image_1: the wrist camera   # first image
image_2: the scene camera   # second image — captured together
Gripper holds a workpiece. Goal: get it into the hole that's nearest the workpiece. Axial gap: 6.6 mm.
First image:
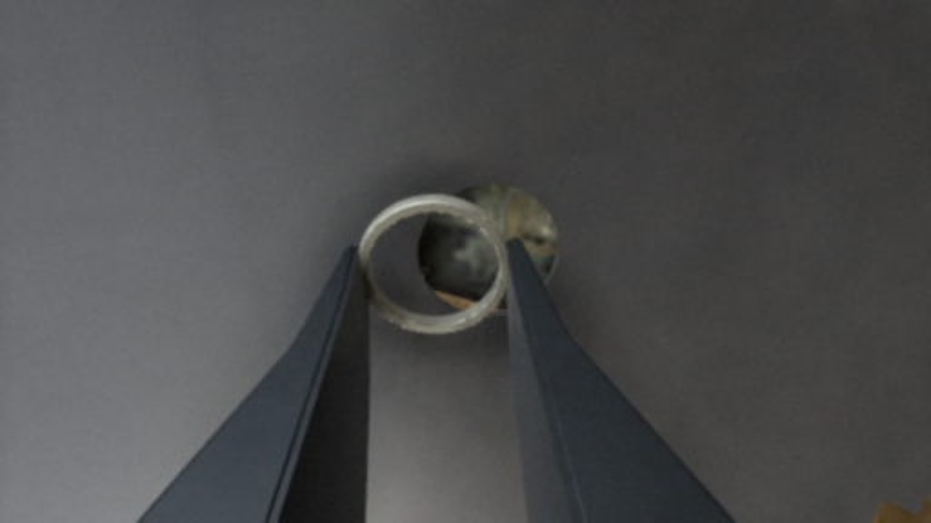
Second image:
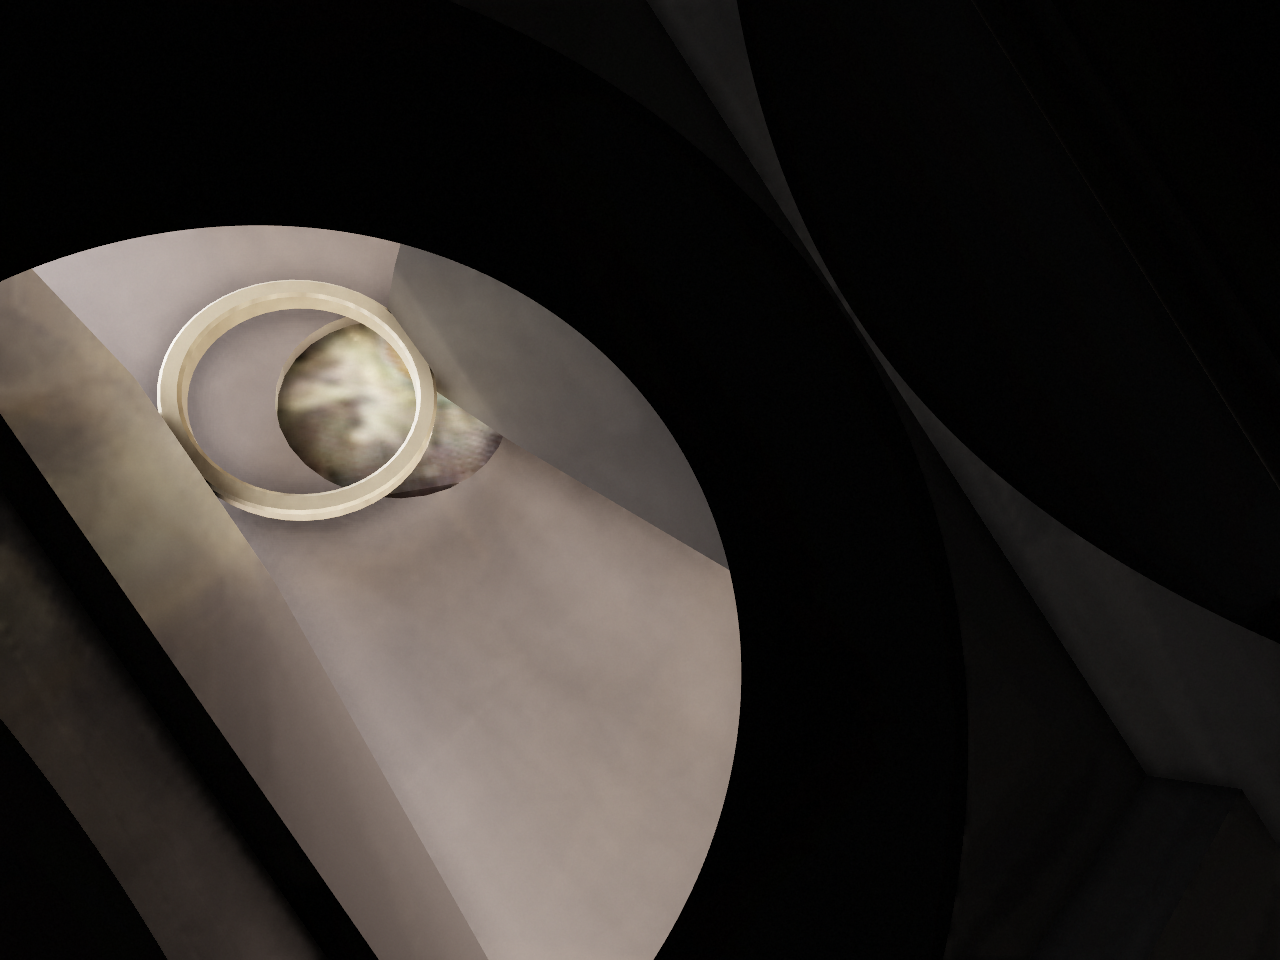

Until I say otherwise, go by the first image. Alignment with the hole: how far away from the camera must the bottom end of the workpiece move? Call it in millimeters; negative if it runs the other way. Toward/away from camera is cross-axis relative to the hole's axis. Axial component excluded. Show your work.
The first image: leading end at (435, 263), hole at (488, 253)
The second image: leading end at (307, 401), hole at (397, 398)
Let g be the gap along the axis, d the offset away from the first image's camera, and s the offset to the right in the first image
s ≈ -11.4 mm
In the first image it looks -1.7 mm out along the axis: 0.38 g + 0.92 d + 0.12 s = -1.7
In the second image it looks -1.0 mm out along the axis: 0.55 g - 0.61 d + 0.57 s = -1.0
Solving: g = 6.6 mm, d = -3.1 mm
Answer: 3.1

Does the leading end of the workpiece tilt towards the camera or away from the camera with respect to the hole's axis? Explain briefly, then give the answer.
If it were straight, the workpiece would be seen about 22° from end-on
It's seen about 30° from end-on
Its tail end leans 30 - 22 = 8° away from the camera, so its leading end points towards the camera
Answer: Towards

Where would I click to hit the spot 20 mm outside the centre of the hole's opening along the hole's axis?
(503, 292)

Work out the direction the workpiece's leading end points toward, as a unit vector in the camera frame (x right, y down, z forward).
[-0.02, -0.50, 0.87]

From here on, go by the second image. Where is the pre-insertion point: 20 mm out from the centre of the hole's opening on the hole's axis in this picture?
(399, 303)

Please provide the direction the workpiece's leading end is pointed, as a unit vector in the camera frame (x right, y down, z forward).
[-0.32, 0.31, 0.90]

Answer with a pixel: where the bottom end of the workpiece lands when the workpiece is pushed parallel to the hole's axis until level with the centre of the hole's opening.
(312, 429)

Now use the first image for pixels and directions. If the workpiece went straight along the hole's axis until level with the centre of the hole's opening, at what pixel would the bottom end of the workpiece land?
(433, 252)

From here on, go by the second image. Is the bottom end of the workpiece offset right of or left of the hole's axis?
Left

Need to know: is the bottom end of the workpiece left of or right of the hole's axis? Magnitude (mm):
Left, 10.9 mm

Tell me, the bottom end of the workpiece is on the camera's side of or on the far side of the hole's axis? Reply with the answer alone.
Camera's side

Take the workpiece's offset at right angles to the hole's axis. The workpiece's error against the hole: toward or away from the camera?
Toward
